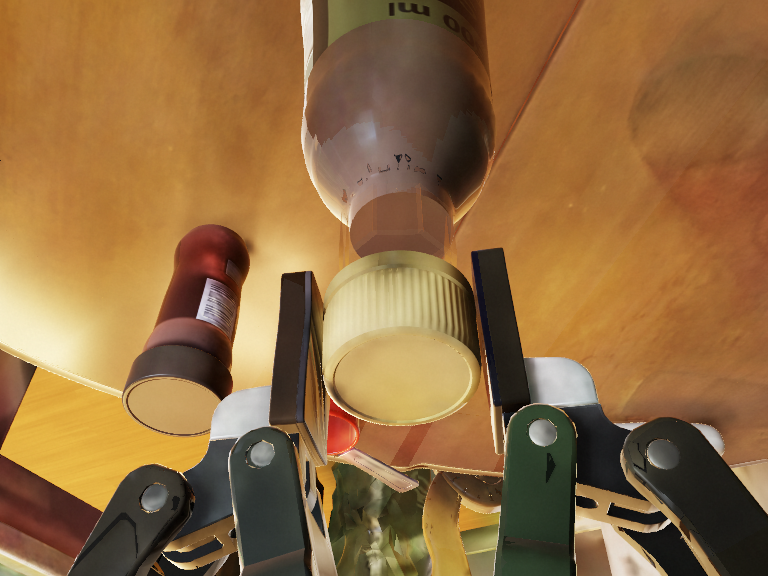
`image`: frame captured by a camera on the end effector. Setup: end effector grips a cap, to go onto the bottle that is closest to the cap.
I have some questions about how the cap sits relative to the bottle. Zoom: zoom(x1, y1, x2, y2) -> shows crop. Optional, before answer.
zoom(290, 170, 570, 450)
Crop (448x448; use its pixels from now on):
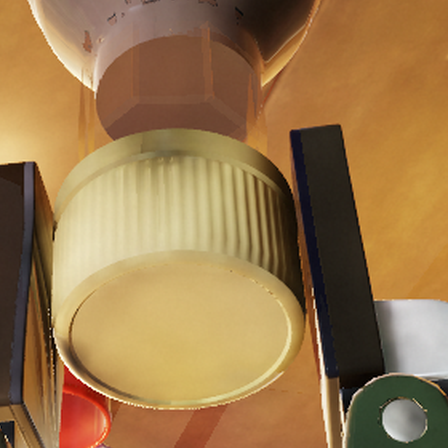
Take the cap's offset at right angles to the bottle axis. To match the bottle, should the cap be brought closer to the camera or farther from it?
Closer
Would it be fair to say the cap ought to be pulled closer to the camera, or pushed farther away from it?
pulled
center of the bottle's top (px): (173, 167)
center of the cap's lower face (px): (174, 220)
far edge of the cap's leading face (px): (176, 299)
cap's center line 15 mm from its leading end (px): (176, 304)
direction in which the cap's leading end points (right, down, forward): [0.00, -0.70, 0.72]
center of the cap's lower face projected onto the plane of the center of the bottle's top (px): (173, 182)
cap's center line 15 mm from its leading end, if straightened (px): (176, 303)
